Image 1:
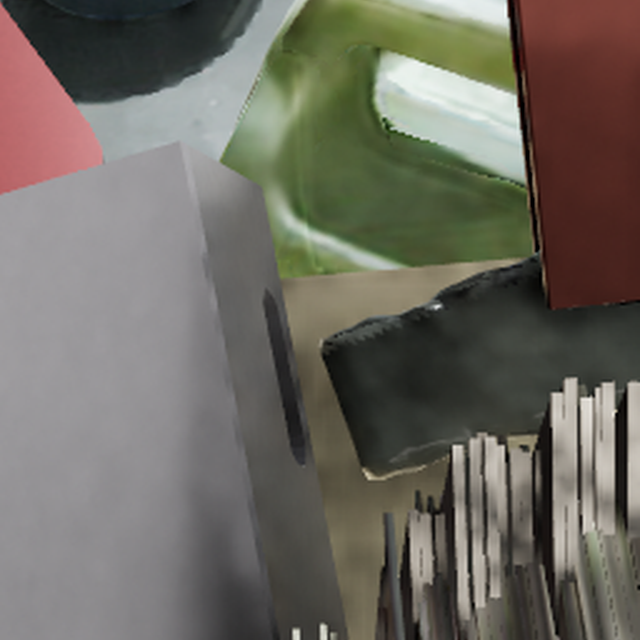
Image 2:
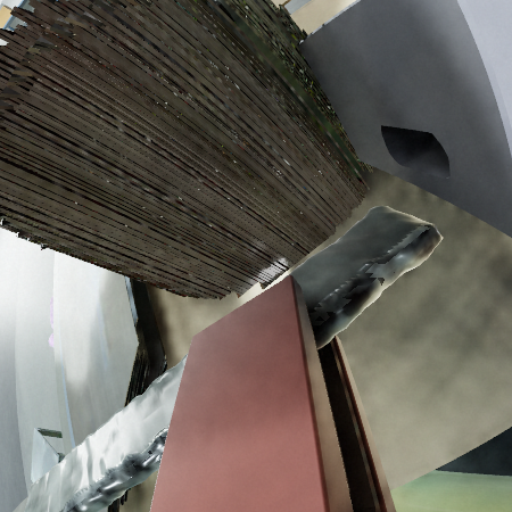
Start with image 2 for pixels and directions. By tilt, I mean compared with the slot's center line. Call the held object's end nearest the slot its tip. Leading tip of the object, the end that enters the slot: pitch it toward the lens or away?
Toward the lens
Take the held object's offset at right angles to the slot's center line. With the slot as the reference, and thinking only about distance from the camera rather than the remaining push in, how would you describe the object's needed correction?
Closer to the camera
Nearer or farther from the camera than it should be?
farther
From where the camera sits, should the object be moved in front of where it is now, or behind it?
in front
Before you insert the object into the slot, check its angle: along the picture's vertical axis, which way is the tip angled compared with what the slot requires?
Up
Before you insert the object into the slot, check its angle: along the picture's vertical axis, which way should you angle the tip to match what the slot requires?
Down
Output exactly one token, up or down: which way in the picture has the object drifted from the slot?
down
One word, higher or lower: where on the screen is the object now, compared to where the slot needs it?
lower
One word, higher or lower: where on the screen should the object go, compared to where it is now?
higher
